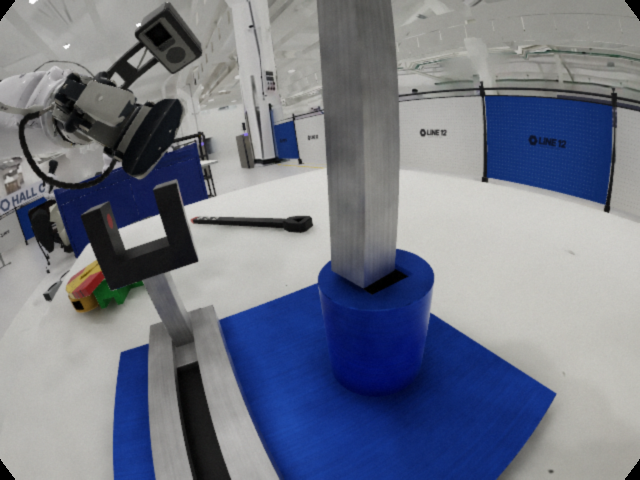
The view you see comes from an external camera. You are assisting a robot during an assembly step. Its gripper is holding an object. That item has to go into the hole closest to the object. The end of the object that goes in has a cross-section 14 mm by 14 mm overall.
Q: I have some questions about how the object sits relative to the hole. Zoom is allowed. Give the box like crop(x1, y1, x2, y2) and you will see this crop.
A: crop(230, 30, 490, 290)
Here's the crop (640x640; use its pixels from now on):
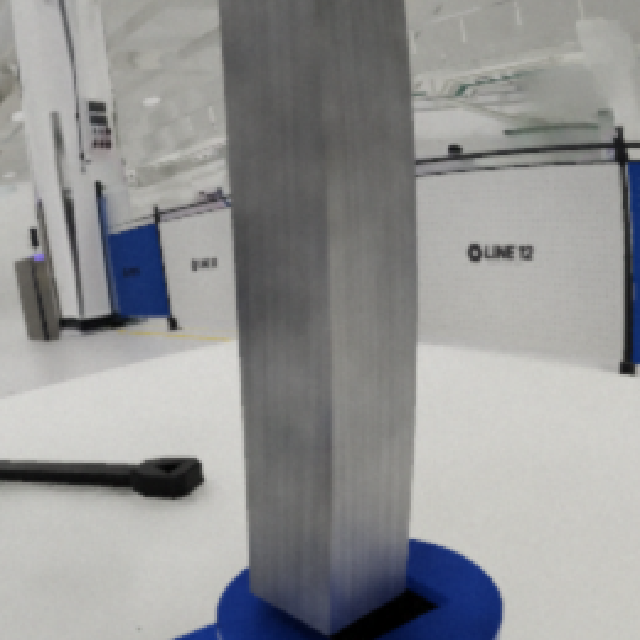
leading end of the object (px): (327, 594)
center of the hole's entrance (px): (359, 598)
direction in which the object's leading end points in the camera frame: [0.06, 0.91, 0.41]
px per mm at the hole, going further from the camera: 4.2
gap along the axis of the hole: 1.2 mm
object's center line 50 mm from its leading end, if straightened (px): (290, 160)
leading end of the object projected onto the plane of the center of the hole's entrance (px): (327, 603)

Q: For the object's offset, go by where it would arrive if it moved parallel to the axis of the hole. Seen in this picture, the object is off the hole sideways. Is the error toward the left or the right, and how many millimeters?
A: Toward the left, 3.9 mm

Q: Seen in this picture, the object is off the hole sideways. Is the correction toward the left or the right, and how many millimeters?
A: Toward the right, 3.9 mm

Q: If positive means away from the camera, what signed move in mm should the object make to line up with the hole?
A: +0.9 mm

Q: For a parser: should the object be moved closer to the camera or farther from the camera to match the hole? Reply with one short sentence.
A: It should be moved farther from the camera.

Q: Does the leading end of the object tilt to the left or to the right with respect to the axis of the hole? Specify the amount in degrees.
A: left, 4 deg

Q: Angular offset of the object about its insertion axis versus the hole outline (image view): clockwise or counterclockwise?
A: counterclockwise

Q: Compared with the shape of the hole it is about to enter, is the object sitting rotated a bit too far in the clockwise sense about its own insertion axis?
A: No
